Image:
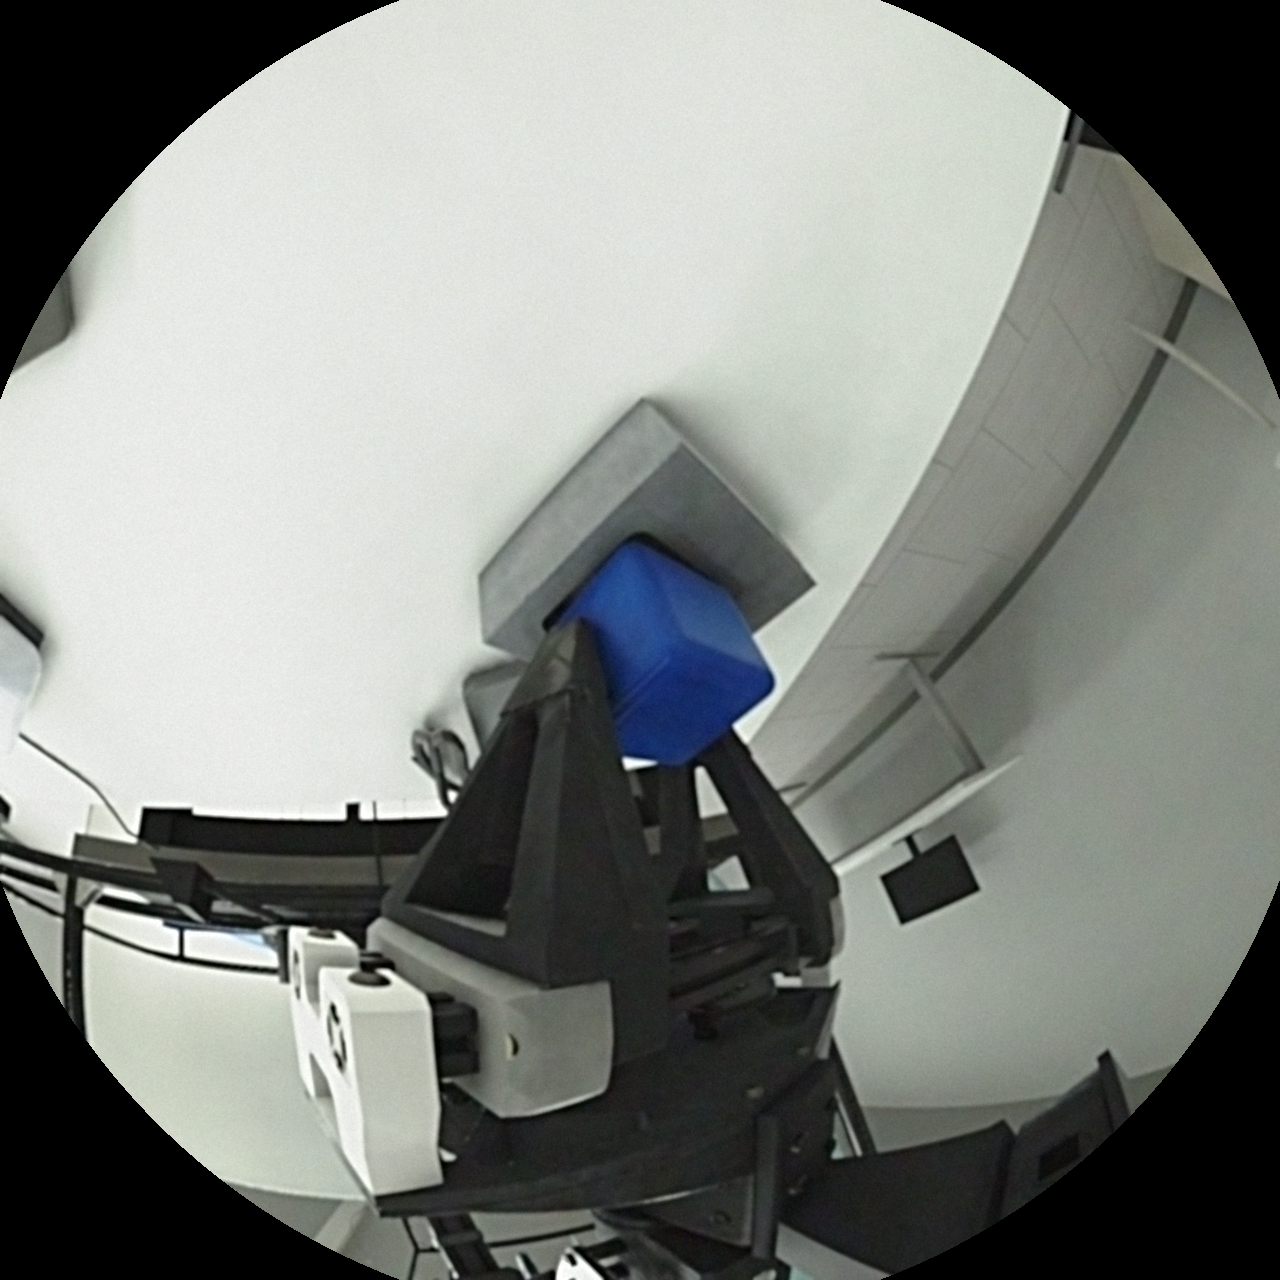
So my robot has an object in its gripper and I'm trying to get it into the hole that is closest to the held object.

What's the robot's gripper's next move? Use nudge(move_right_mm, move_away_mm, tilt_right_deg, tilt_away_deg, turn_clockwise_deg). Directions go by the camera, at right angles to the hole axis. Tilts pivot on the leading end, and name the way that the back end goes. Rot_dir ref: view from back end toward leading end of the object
nudge(0.1, 0.3, 0, 1, 6)
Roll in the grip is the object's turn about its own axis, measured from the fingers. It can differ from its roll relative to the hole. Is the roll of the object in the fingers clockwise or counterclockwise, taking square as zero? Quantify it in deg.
6 deg counterclockwise
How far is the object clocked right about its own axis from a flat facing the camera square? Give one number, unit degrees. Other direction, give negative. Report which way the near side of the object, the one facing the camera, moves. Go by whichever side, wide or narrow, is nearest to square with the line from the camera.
-35
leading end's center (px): [636, 609]
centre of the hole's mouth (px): [636, 608]
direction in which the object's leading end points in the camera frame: [-0.27, -0.73, 0.63]
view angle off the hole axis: 48 deg
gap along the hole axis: 0.7 mm
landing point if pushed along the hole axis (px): [635, 608]
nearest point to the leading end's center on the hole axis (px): [636, 610]
